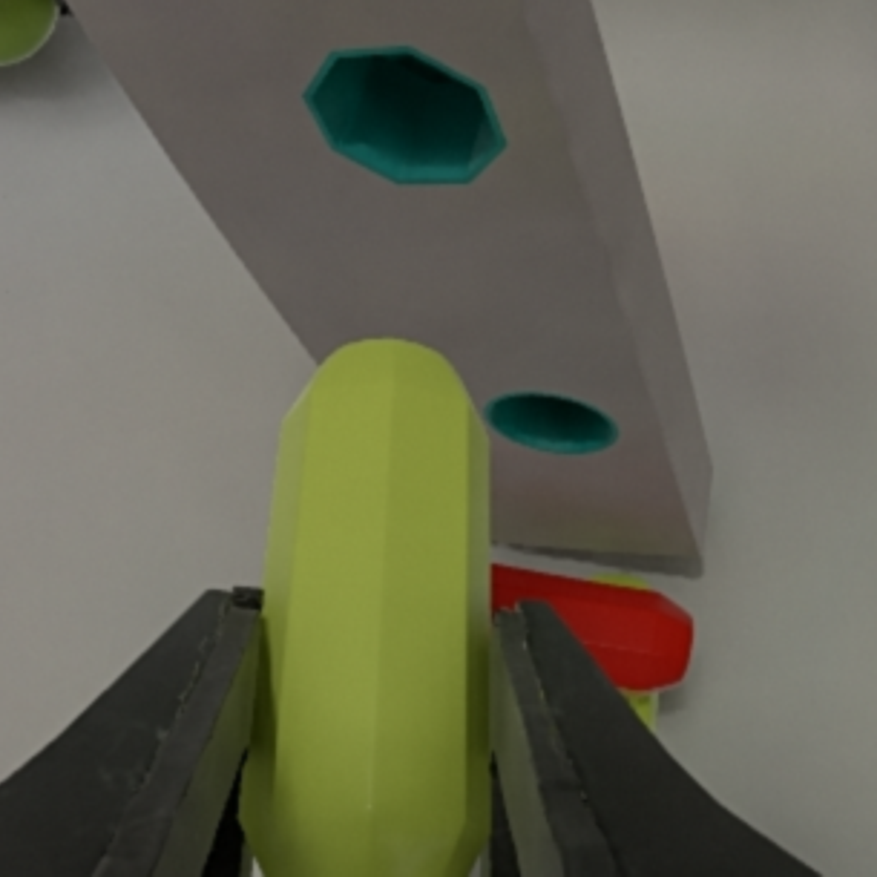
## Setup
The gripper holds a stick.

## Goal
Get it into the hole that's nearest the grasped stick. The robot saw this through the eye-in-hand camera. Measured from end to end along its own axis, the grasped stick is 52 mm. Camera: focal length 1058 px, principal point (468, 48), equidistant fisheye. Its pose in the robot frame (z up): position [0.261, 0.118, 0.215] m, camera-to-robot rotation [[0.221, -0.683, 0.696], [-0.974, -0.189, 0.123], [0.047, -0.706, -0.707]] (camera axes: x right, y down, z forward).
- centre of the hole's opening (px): (403, 120)
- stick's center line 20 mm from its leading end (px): (378, 555)
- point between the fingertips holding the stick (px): (375, 650)
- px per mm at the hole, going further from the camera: 6.0
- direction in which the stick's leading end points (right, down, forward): [0.01, -0.64, 0.77]
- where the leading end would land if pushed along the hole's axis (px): (445, 188)
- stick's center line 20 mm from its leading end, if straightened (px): (332, 555)

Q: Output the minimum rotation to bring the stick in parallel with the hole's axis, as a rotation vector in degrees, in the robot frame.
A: [0, -5, -12]

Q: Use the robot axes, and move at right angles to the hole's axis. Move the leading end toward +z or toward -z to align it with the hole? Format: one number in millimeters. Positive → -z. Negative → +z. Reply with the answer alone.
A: -10.2

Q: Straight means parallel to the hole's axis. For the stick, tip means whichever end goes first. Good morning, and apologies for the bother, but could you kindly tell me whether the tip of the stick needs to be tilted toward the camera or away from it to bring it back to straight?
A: Toward

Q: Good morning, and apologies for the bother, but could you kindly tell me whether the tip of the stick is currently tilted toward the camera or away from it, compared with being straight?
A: Away

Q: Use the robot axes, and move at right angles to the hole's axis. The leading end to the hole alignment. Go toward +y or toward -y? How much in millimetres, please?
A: 5.0 mm +y

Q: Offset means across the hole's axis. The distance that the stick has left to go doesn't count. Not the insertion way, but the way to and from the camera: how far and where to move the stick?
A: 9.1 mm closer to the camera

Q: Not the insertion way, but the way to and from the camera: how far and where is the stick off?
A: 9.1 mm too far from the camera

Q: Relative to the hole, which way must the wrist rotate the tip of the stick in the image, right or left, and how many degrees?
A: Right, 11 degrees

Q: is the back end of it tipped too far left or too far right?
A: right

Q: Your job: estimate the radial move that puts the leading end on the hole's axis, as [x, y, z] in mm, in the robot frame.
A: [0.0, 5.0, 10.2]
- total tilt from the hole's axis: 13 degrees
